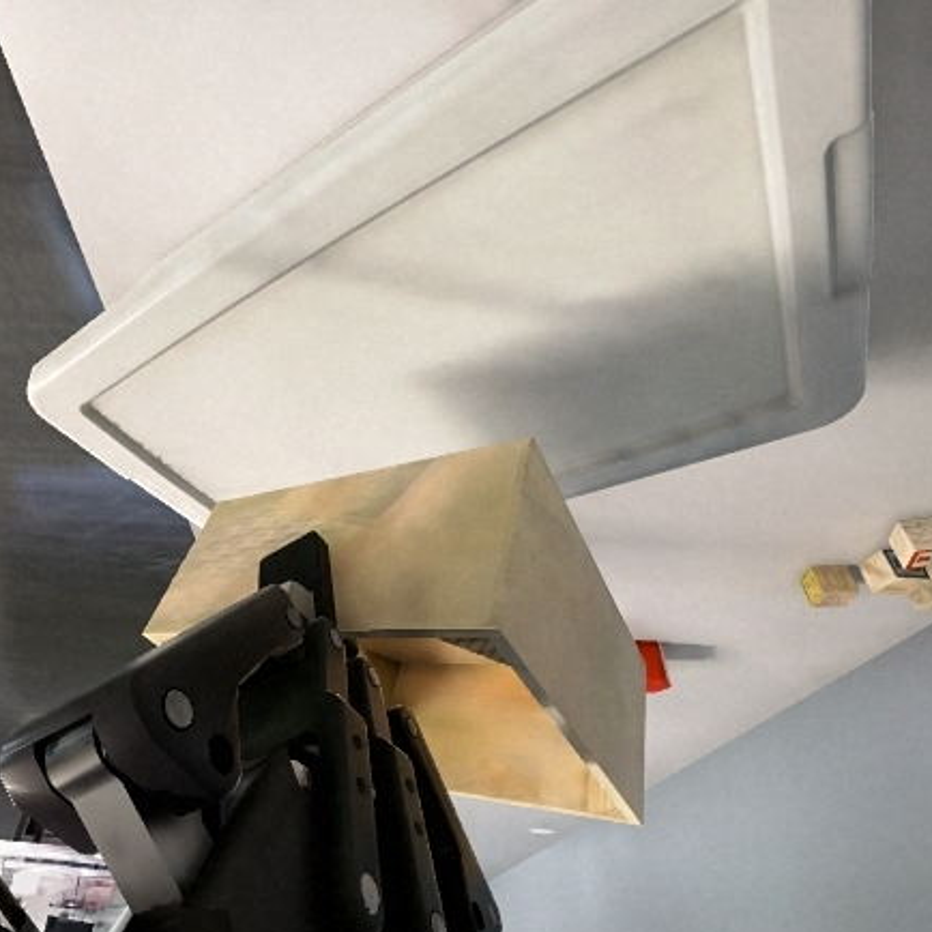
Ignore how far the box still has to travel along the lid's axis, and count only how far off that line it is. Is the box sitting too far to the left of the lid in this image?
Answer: No
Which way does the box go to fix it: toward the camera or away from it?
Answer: Toward the camera, 24.4 mm.
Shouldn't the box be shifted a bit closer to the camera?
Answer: Yes
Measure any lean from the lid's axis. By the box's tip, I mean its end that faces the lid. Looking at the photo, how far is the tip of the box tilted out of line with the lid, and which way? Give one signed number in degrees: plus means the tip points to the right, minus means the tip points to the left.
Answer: 12.7°
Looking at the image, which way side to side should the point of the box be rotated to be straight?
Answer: Left
